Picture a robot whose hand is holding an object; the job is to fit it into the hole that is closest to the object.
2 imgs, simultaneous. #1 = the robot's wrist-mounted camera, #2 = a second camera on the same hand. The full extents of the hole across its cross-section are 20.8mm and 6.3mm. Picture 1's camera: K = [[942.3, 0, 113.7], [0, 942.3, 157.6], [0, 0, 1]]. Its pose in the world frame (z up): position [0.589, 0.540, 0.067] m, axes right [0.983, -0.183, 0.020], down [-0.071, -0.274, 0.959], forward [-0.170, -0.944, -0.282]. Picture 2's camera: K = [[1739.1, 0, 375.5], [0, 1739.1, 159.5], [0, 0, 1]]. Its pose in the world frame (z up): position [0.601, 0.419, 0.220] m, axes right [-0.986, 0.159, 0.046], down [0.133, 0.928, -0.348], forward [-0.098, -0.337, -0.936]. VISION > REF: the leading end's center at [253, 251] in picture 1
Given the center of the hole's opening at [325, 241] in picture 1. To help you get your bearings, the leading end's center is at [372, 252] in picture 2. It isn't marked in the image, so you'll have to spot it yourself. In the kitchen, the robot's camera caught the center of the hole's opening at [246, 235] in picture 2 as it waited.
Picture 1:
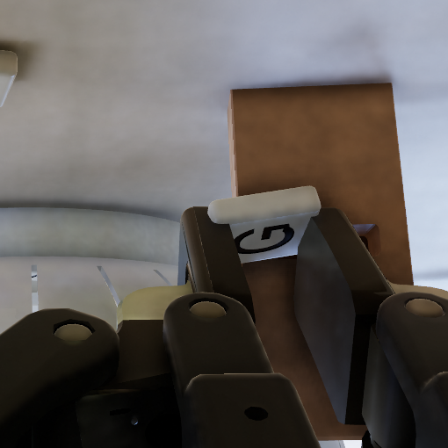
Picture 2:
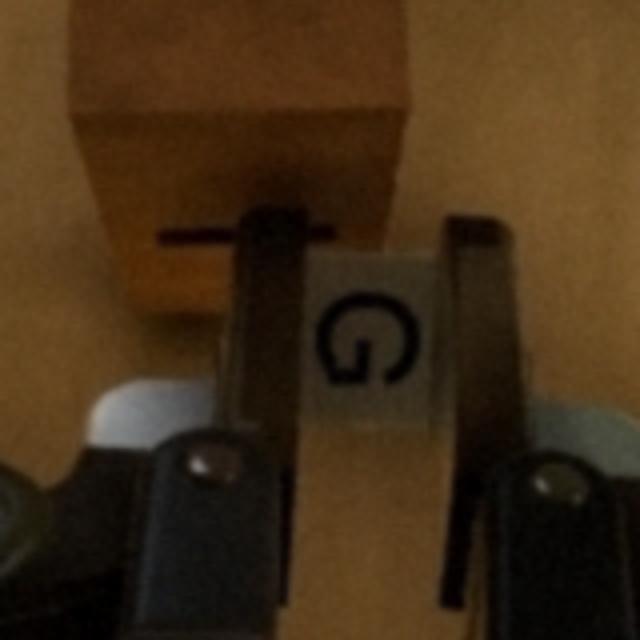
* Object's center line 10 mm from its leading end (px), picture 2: [369, 342]
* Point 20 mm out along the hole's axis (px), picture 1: [342, 218]
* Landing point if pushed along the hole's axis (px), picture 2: [371, 226]
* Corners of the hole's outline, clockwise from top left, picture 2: [152, 229], [339, 224], [337, 242], [156, 246]

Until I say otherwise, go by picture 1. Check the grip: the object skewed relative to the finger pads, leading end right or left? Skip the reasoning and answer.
Right
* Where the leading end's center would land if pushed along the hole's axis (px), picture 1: [251, 254]
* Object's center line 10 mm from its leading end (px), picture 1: [259, 227]

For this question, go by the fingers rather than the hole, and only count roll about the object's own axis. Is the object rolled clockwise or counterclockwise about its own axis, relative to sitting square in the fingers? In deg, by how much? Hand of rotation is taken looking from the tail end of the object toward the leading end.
9 deg counterclockwise
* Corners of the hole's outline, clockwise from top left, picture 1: [269, 227], [378, 223], [381, 256], [271, 259]

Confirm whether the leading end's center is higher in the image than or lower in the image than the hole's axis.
Lower

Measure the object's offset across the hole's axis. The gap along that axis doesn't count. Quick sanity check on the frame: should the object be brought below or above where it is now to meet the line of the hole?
Above

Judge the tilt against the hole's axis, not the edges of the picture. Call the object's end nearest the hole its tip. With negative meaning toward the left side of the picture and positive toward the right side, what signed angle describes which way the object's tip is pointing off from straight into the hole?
-3°

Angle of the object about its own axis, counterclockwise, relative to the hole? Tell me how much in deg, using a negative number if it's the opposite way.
9

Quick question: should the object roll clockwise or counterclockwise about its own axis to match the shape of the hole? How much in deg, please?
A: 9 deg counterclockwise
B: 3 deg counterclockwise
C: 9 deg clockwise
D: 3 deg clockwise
C
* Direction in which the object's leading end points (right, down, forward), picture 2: [0.03, -0.99, 0.10]

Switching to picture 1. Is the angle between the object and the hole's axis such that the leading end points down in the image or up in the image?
Down

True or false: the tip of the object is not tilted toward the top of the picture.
True
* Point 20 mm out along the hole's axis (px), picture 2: [249, 410]
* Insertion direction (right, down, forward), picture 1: [0.07, 0.28, 0.96]
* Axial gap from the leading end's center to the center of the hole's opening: 3.0 mm

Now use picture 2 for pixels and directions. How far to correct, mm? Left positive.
14.1 mm
